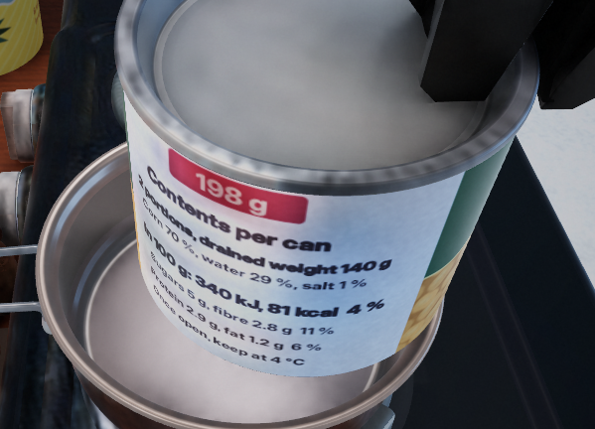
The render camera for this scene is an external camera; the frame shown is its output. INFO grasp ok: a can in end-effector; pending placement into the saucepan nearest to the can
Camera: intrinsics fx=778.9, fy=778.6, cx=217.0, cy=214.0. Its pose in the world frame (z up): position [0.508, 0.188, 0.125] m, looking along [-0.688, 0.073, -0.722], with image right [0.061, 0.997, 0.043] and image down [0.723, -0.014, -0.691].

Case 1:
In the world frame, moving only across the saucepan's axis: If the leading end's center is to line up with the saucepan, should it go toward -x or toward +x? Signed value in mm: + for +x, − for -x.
-11.9
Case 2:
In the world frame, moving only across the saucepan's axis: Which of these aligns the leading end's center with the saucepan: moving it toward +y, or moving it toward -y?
-y
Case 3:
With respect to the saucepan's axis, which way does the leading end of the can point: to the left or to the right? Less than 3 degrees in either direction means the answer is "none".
none
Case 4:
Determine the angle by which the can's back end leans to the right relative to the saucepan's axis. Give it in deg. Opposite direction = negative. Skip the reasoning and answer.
-1
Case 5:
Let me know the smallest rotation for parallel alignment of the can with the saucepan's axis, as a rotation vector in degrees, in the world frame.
[-2, -5, 0]
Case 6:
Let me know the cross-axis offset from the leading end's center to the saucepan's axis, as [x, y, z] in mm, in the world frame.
[-11.9, -8.7, 0.0]
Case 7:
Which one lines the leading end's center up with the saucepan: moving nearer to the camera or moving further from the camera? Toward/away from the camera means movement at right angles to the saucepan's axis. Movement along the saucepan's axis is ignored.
Further
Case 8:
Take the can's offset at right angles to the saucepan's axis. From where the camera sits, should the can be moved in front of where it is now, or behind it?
behind
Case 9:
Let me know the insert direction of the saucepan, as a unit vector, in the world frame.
[0.00, 0.00, -1.00]
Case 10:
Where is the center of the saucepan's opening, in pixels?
(242, 252)
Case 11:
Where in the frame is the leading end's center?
(292, 239)
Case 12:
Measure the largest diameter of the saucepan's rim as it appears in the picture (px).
380 px
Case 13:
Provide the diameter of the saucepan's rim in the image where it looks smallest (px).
291 px
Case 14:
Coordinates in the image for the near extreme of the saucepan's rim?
(214, 422)
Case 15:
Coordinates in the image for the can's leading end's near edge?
(278, 378)
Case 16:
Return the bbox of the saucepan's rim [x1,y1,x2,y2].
[53, 129, 432, 424]
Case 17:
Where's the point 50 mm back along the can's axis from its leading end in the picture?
(319, 55)
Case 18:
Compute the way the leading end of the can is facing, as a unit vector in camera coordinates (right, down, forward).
[-0.01, 0.63, 0.78]
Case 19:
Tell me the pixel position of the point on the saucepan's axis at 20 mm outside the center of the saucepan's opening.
(247, 193)
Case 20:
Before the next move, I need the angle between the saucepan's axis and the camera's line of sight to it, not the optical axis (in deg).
41 degrees
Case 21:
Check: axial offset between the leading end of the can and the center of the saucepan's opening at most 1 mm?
No
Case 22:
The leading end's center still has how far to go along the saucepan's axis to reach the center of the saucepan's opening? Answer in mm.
17.7 mm
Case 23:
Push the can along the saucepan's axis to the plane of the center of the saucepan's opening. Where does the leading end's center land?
(283, 290)
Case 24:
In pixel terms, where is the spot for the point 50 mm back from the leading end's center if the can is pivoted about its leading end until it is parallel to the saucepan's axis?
(326, 41)
